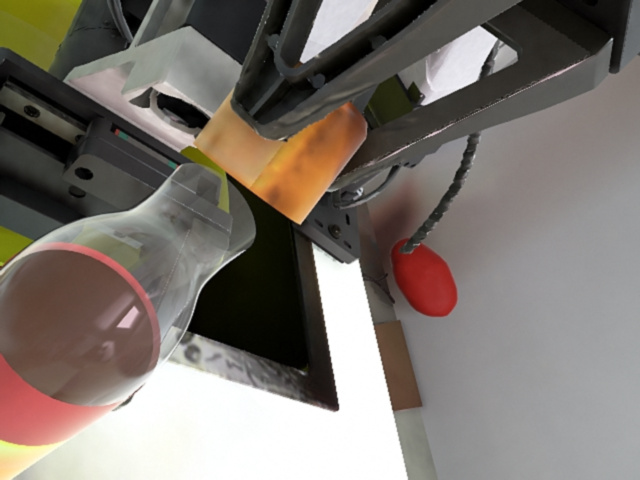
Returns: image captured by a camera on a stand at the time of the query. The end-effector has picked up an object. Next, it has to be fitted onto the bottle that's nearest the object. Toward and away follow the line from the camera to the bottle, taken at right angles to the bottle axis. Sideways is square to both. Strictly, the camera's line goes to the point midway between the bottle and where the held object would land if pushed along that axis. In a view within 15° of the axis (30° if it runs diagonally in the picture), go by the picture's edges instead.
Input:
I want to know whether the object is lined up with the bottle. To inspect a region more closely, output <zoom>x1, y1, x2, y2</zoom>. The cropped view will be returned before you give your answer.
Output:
<zoom>120, 70, 340, 290</zoom>
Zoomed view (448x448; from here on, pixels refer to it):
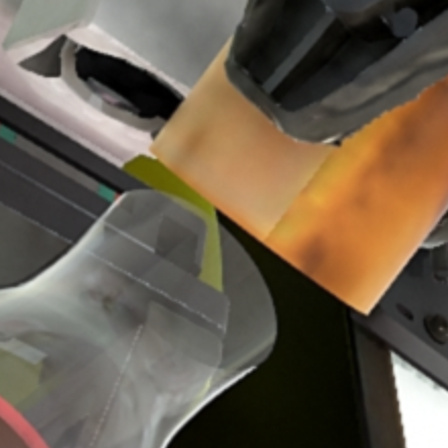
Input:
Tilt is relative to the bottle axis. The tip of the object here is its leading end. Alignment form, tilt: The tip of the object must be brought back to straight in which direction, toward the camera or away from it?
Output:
The tip must be brought back 28° away from the camera.
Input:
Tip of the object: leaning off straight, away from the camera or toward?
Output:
Toward
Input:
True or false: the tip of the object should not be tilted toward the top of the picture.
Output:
False
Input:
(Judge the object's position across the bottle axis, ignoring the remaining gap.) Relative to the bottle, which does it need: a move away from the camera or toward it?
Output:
toward
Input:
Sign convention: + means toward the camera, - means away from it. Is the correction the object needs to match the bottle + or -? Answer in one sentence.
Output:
The correction is +.
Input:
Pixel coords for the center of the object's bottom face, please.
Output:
(259, 232)
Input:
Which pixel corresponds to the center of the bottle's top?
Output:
(194, 277)
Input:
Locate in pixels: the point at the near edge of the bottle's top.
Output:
(143, 321)
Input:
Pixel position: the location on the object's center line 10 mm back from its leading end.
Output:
(311, 164)
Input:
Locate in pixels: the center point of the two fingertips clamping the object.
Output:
(333, 169)
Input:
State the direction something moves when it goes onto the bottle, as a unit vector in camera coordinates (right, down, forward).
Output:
[-0.71, 0.52, 0.47]
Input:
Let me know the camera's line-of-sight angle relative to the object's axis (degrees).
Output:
87°
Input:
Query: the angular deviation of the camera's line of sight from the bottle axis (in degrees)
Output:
56°
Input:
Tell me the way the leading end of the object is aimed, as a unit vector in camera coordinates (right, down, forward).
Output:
[-0.61, 0.79, 0.05]
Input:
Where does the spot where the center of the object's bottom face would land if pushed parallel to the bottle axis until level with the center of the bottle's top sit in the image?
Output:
(206, 278)
